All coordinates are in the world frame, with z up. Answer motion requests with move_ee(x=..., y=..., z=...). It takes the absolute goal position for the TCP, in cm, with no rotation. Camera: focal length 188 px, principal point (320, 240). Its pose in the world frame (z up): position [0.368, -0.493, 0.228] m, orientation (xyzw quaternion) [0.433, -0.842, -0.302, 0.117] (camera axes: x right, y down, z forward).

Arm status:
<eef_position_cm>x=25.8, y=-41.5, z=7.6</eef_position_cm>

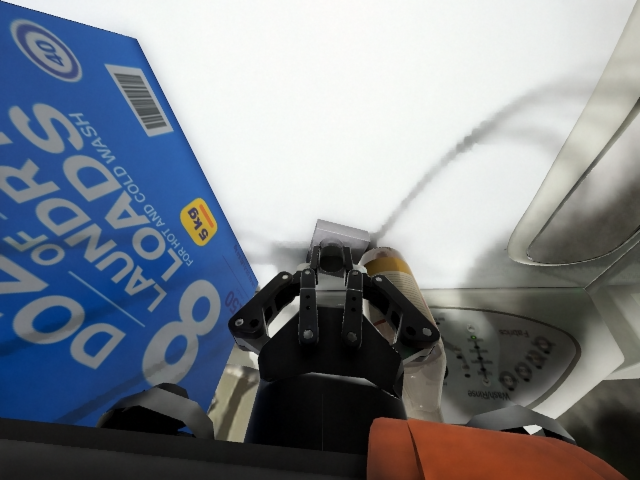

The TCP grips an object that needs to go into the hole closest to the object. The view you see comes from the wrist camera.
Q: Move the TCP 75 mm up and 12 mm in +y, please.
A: move_ee(x=25.8, y=-40.3, z=15.1)
